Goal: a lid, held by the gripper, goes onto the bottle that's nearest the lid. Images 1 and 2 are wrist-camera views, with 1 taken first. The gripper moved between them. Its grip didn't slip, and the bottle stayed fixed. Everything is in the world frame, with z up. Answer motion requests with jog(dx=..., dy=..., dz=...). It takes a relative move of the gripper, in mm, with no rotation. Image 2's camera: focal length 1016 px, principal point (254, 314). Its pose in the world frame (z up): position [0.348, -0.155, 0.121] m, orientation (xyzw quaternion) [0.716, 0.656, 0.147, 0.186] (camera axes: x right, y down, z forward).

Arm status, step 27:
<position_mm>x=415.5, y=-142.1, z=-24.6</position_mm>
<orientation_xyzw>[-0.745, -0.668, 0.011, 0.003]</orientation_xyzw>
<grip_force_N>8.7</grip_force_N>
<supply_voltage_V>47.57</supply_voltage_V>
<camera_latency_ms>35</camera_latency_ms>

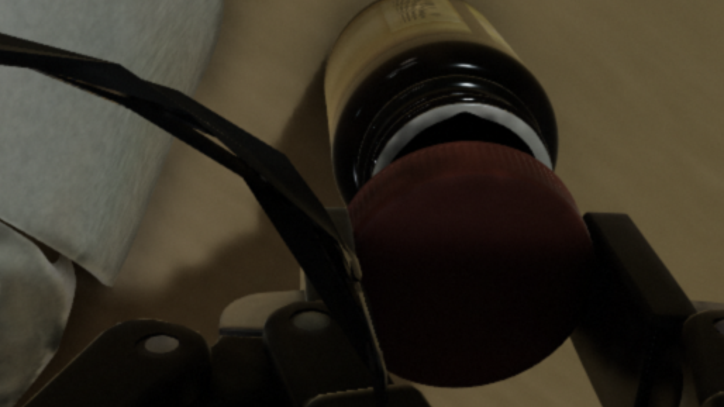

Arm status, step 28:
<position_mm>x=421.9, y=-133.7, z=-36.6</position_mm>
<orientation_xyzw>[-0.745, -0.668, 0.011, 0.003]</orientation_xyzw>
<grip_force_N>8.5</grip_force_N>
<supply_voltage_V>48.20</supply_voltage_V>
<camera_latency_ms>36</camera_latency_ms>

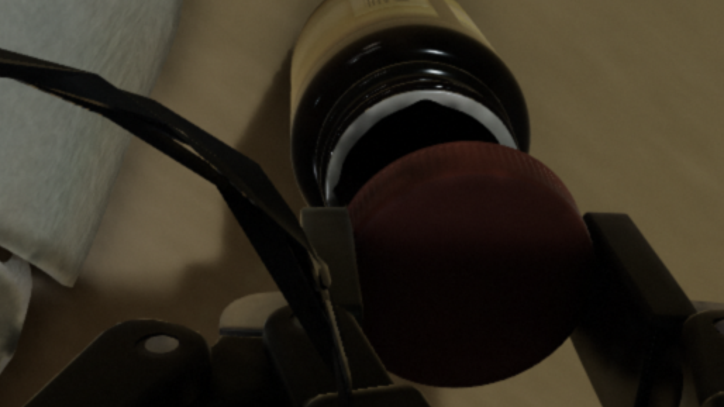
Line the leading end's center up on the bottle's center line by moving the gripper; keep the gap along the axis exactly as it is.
jog(dx=-6.1, dy=-3.5, dz=0.0)
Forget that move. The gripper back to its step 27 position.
jog(dx=-6.4, dy=-8.4, dz=12.0)
